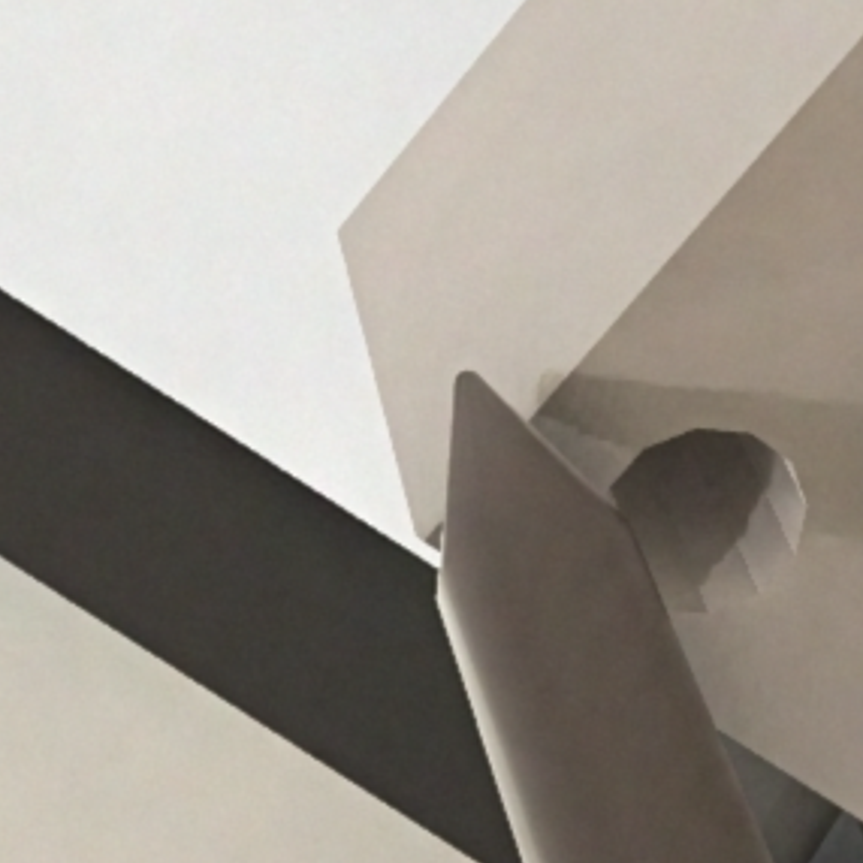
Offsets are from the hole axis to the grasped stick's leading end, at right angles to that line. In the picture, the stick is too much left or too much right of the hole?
Too much left

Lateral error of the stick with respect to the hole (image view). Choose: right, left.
Left

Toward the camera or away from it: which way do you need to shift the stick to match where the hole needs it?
Away

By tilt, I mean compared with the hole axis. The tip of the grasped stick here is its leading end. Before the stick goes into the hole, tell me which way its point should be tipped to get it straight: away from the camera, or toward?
Away
